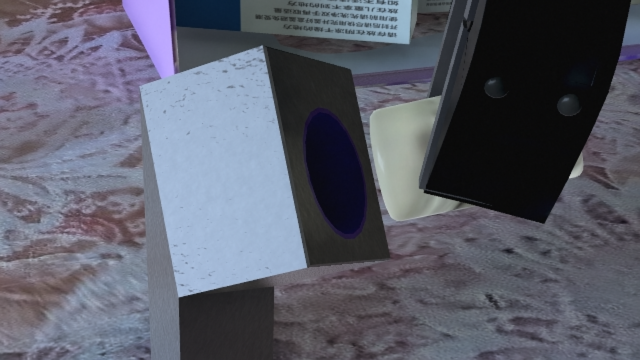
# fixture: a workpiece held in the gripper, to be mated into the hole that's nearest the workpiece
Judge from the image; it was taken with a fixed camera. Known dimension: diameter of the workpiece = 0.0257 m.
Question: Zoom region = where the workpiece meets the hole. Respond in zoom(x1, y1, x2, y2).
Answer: zoom(250, 60, 490, 300)
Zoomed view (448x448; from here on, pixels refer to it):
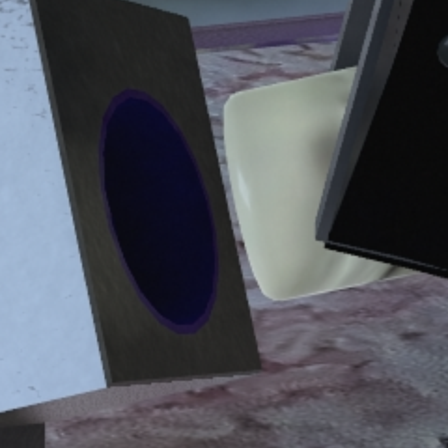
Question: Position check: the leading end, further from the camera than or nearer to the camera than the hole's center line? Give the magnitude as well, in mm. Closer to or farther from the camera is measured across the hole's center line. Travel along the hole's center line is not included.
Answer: 1.3 mm nearer
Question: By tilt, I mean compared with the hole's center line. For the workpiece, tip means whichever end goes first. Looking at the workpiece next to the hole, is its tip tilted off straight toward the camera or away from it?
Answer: Its tip is tilted off toward the camera.
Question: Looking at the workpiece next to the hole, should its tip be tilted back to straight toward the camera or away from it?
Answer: Its tip should be tilted back away from the camera.
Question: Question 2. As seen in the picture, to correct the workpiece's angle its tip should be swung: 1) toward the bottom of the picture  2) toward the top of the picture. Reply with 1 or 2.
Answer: 1
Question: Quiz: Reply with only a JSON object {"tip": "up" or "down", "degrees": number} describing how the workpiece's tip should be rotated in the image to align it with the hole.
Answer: {"tip": "down", "degrees": 3}
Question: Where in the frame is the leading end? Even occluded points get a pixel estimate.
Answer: (244, 199)
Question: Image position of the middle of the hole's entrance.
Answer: (161, 211)
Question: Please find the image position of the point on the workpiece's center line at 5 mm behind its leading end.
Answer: (284, 191)
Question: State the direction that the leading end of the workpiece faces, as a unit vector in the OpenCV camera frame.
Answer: [-0.97, 0.20, 0.16]
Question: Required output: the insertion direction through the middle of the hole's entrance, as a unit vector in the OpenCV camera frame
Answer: [-0.88, 0.23, 0.42]
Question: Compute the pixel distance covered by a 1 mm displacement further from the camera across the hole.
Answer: 3.3
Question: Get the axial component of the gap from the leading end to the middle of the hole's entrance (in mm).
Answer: 11.7
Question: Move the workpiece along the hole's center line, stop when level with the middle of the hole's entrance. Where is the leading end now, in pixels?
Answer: (159, 222)
